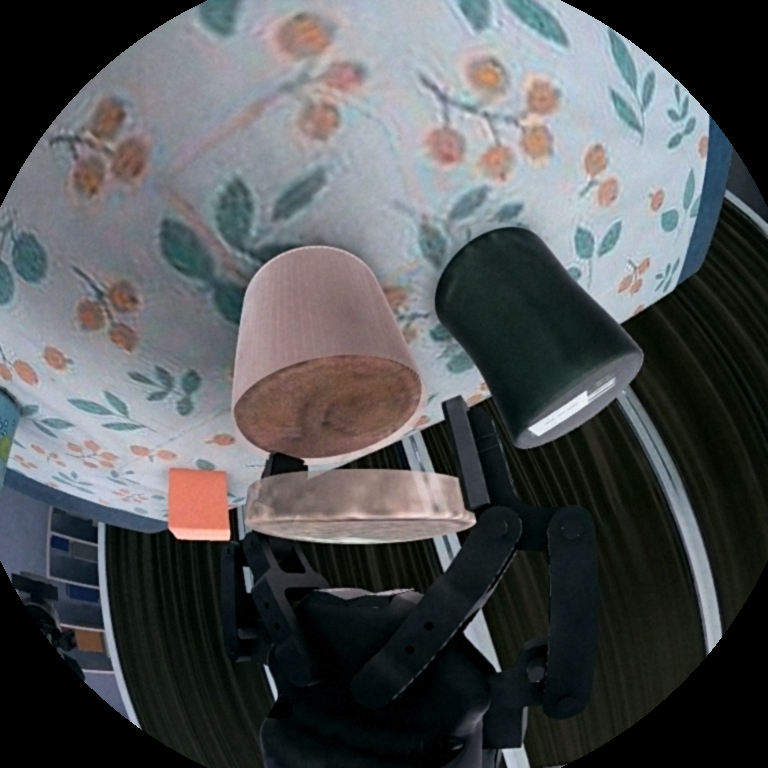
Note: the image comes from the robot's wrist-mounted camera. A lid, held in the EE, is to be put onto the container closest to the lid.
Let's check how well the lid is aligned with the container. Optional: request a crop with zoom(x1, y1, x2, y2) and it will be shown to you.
zoom(120, 270, 470, 620)
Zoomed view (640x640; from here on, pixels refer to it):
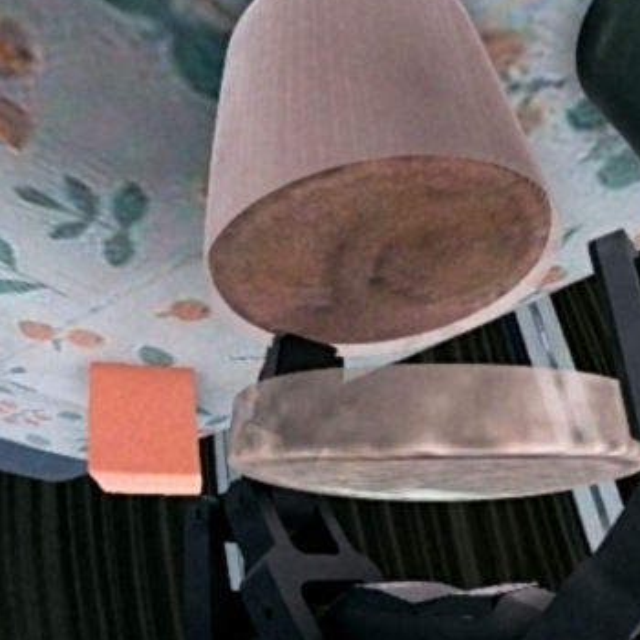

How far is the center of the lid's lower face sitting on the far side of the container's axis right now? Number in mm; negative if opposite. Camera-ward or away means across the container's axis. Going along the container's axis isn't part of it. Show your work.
Leading end at (439, 428), container at (386, 273)
Gap along the axis ≈ 33.4 mm
Pushed straight on, it lands at (406, 287)
Its miss has a component of 17.5 px away from the camera
Scale that way ≈ 2.22 px/mm
Offset = 17.5 / 2.22 = 7.9 mm
Answer: 7.9

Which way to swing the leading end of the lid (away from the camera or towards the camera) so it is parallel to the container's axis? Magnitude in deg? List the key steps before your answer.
If it were straight, the lid would be seen about 77° from end-on
It's seen about 78° from end-on
Its rear end leans 78 - 77 = 1° away from the camera, so its leading end points towards the camera
Answer: away, 1°

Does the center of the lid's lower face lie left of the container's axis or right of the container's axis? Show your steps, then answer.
Leading end at (439, 428), container at (386, 273)
Gap along the axis ≈ 33.4 mm
Pushed straight on, it lands at (406, 287)
Its miss has a component of 16.8 px right
Scale that way ≈ 4.52 px/mm
Offset = 16.8 / 4.52 = 3.7 mm
Answer: right

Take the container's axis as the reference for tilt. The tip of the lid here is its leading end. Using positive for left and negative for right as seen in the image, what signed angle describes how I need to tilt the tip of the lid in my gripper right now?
12°

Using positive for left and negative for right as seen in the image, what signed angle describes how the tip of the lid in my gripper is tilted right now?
-12°
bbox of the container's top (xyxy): [211, 152, 551, 345]
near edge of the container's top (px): (361, 155)
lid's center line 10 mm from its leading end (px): (440, 476)
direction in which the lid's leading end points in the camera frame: [-0.04, -0.81, 0.58]
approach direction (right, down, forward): [-0.26, -0.78, 0.57]
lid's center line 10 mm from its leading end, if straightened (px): (451, 475)
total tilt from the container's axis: 12°
